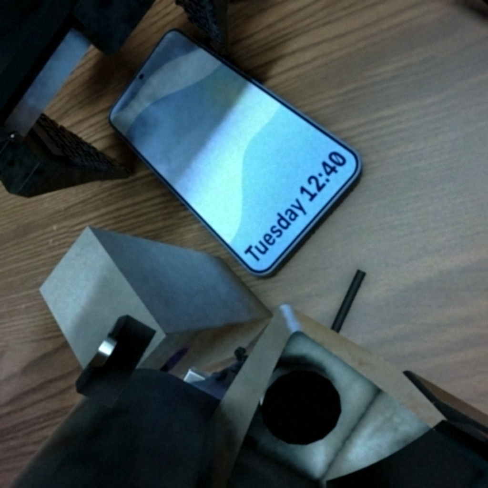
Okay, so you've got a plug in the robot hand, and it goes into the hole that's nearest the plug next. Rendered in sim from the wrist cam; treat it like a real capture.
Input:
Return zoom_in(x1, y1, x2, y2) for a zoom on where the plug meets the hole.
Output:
zoom_in(100, 320, 200, 420)
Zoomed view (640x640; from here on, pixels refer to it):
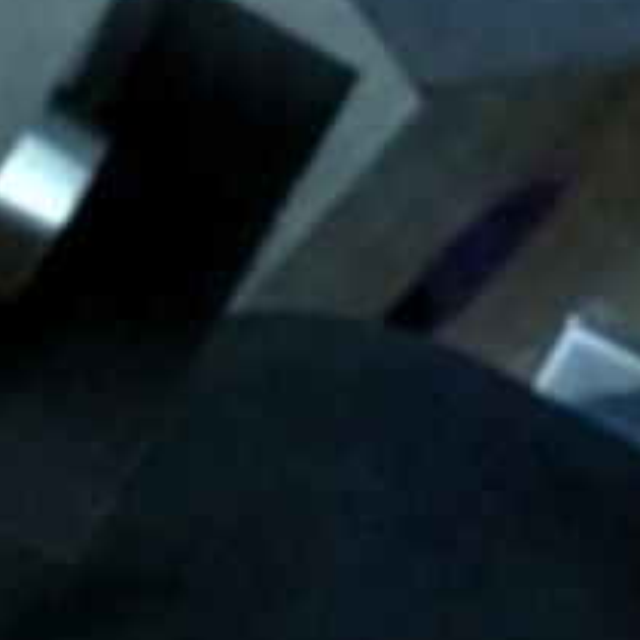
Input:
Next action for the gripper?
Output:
Tilt the plug's back end 26° left and 23° toward the camera, pivoting on its leading end. Then slide it straight in.
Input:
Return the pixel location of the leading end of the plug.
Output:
(538, 366)
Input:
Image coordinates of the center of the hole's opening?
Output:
(462, 270)
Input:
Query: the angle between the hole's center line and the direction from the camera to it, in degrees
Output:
74°
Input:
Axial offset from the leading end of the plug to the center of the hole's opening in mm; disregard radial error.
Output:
6.0 mm
